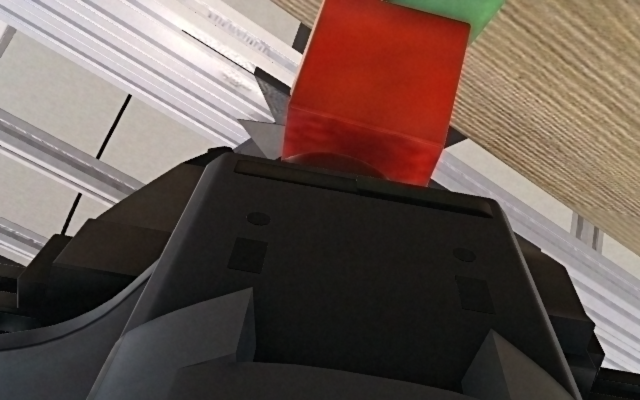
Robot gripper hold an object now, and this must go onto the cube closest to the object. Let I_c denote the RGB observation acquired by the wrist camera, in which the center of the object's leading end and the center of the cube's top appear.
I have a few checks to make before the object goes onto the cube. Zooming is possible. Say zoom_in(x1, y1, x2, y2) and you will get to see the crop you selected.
zoom_in(230, 0, 530, 300)
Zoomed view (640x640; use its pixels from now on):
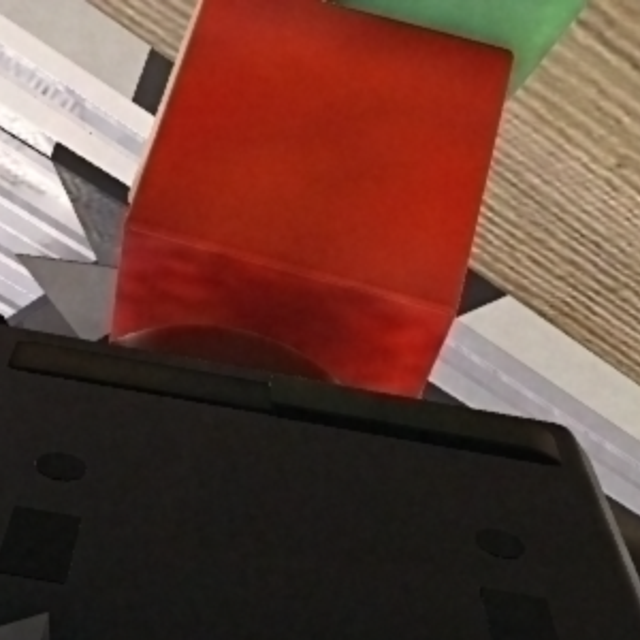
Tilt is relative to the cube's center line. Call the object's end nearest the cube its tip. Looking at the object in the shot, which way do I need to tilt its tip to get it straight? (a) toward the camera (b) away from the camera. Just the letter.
a
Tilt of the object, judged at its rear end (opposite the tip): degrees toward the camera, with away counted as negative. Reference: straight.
18°
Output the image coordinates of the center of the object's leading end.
(209, 440)
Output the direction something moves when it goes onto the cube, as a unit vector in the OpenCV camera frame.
[0.26, -0.86, 0.45]
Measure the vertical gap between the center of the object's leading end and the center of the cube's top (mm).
9 mm
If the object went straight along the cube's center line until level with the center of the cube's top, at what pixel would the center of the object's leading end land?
(235, 353)
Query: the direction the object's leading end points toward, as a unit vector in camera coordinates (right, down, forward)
[0.12, -0.70, 0.70]
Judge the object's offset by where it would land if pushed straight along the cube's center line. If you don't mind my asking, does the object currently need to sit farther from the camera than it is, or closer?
closer
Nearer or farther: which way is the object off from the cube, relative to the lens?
Farther
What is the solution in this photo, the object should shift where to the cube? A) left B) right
B
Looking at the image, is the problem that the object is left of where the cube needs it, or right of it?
It's left of it.
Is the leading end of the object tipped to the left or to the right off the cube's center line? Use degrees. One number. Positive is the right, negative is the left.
-6
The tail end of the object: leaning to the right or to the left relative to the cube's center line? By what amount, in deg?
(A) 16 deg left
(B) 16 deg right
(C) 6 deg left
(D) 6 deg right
D
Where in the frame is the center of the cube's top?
(266, 358)
